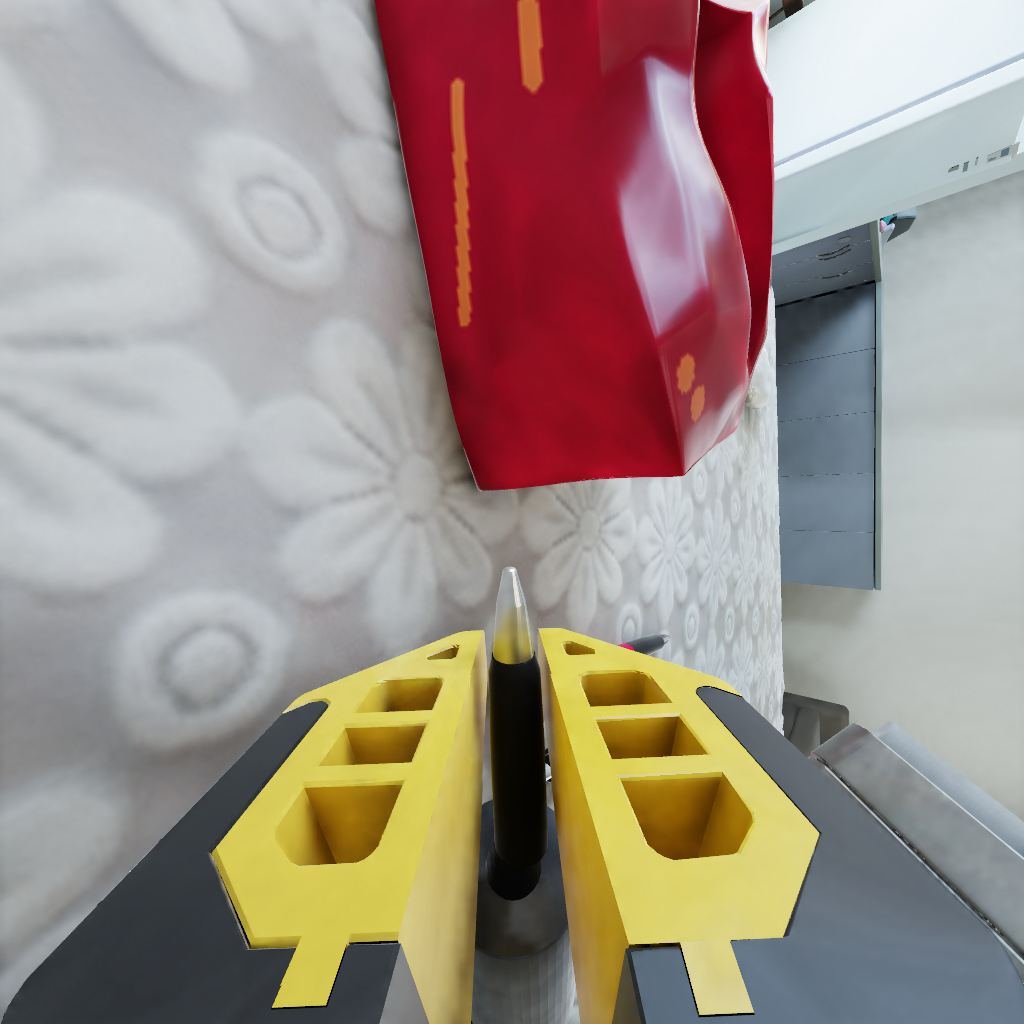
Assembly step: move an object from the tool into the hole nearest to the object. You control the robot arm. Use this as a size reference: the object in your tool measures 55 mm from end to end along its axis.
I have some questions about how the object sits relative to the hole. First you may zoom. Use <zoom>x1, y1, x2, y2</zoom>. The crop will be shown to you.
<zoom>340, 680, 640, 980</zoom>
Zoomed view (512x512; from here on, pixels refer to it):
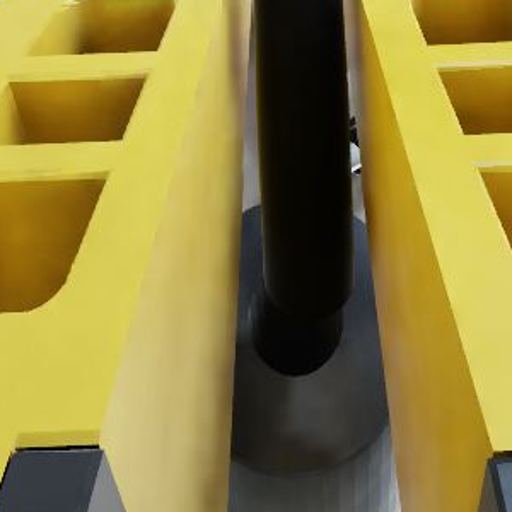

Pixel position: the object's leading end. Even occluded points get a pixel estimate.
(308, 275)

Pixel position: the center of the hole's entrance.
(294, 316)

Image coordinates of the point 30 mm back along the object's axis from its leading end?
(298, 37)

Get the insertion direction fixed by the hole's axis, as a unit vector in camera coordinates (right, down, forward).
[0.04, 0.89, 0.46]

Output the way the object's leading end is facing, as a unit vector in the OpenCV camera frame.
[0.04, 0.98, 0.19]

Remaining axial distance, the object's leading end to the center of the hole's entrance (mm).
9 mm

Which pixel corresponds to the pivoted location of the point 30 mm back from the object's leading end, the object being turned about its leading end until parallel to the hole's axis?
(300, 102)

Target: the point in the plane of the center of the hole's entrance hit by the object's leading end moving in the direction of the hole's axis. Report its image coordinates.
(310, 317)

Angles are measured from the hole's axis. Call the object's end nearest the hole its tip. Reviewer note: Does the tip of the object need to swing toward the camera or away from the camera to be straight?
The tip needs to swing 16° away from the camera.

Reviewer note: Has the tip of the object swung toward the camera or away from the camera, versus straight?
The tip has swung 16° toward the camera.

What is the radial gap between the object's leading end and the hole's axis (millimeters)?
2 mm
